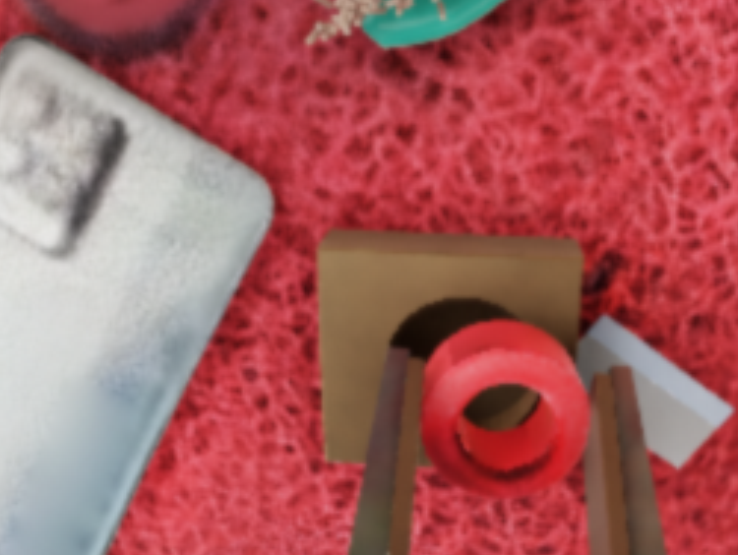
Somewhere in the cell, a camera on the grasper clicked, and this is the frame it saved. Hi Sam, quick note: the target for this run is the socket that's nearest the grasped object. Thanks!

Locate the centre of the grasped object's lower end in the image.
x=498, y=392
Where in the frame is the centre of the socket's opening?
x=463, y=372
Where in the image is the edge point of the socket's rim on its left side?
x=384, y=369
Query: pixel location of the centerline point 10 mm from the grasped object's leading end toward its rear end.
x=504, y=415
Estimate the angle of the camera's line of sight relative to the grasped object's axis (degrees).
25
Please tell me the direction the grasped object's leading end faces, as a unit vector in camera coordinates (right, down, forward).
[-0.14, -0.20, 0.97]
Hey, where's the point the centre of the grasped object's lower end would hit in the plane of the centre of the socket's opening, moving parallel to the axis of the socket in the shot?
x=498, y=382
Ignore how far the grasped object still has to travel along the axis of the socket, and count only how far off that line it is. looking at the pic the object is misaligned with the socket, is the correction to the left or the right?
to the left
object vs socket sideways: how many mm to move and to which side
7.1 mm, left
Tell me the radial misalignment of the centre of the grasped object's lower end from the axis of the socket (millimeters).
7.3
